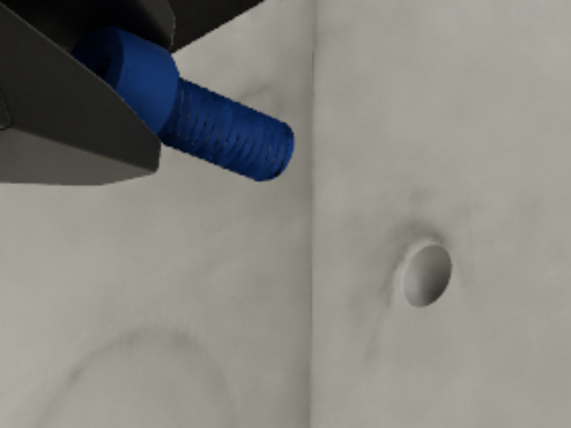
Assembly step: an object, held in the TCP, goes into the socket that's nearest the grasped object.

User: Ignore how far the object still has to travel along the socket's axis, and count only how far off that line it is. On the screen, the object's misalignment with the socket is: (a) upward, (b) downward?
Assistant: (a) upward
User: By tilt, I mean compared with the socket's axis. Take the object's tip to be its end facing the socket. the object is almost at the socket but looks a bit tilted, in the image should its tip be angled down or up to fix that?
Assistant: its tip should be angled down.
